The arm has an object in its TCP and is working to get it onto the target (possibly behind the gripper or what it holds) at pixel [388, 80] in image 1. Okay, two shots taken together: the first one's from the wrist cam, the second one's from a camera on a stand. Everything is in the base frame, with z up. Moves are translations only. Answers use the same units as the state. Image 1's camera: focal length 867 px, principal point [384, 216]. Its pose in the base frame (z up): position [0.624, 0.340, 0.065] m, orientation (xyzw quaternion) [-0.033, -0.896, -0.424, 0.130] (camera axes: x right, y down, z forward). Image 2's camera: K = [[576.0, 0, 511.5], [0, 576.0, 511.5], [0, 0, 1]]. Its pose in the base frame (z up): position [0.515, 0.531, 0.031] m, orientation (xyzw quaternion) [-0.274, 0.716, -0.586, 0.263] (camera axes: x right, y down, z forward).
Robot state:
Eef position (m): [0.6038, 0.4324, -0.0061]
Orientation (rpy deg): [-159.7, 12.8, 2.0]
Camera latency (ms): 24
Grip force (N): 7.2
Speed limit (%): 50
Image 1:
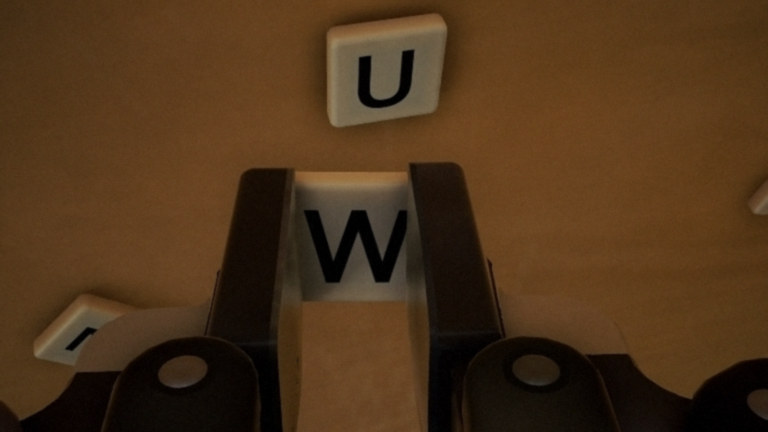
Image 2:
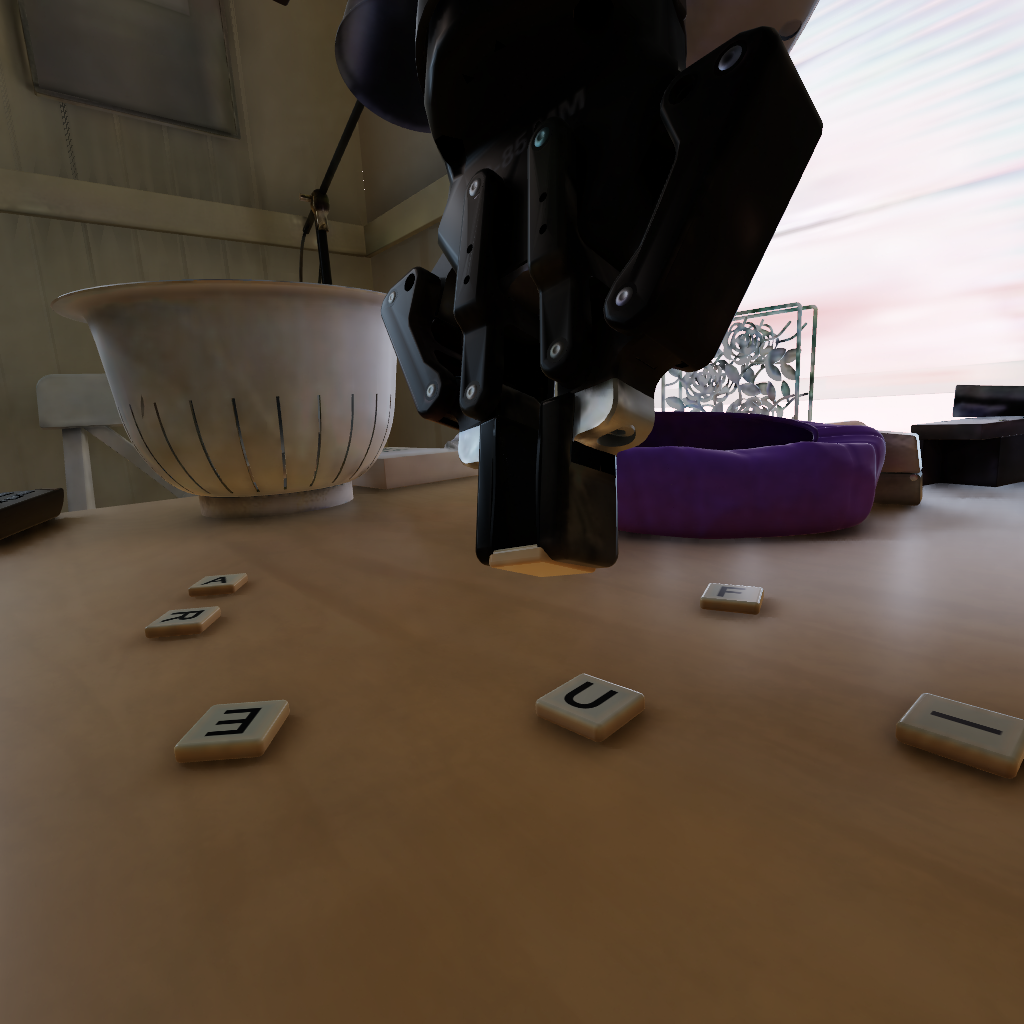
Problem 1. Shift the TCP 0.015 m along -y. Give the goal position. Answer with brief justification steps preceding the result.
Now at [0.6038, 0.4324, -0.0061]
Move by [0.0000, -0.0150, 0.0000]
x: 0.6038 + 0.0000 = 0.6038
y: 0.4324 - 0.0150 = 0.4174
z: -0.0061 + 0.0000 = -0.0061
=> [0.6038, 0.4174, -0.0061]
